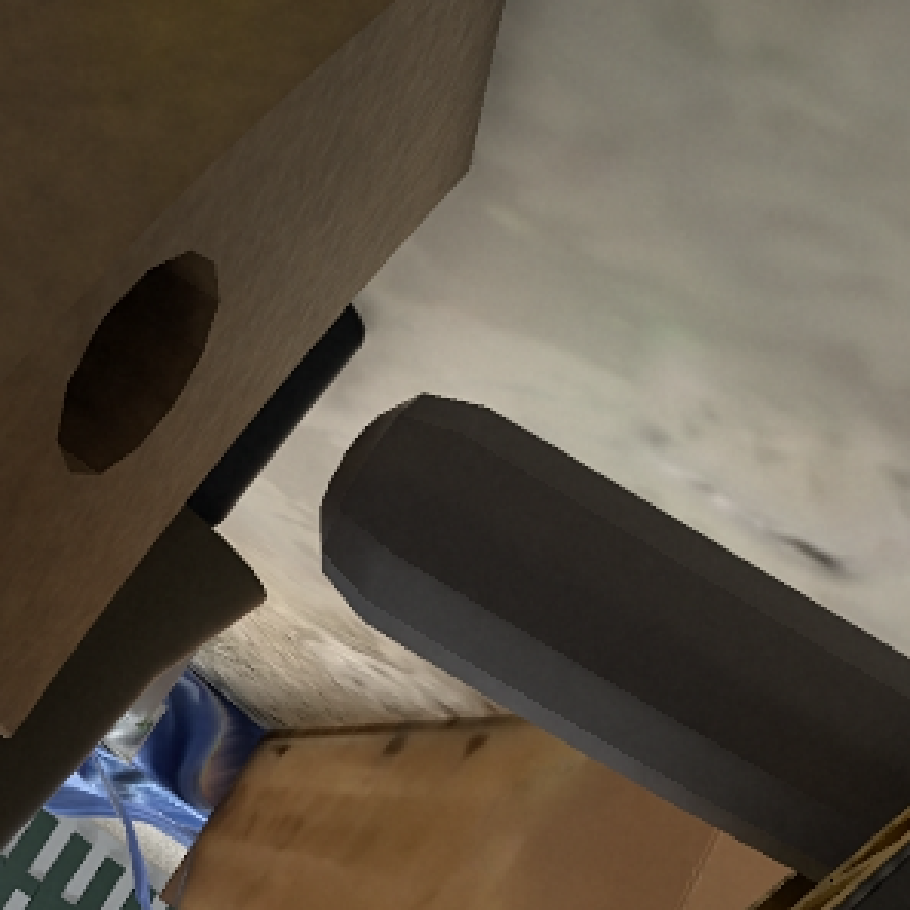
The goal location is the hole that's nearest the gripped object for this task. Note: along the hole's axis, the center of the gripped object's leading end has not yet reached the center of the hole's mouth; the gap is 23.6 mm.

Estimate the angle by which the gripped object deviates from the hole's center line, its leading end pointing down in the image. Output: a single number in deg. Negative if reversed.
1

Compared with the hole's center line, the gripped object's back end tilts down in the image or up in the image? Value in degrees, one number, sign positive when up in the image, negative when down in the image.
1

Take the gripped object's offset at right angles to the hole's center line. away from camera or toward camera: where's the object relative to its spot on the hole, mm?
away from camera, 2 mm

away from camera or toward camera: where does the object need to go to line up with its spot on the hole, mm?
toward camera, 2 mm
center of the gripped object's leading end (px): (351, 467)
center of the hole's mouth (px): (141, 365)
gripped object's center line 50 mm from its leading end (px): (801, 731)
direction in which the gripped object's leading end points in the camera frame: [-0.86, -0.50, -0.03]
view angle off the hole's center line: 65 degrees
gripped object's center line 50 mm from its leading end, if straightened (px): (798, 737)
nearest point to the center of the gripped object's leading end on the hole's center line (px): (332, 487)
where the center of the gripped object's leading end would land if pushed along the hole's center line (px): (162, 348)
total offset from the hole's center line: 3 mm
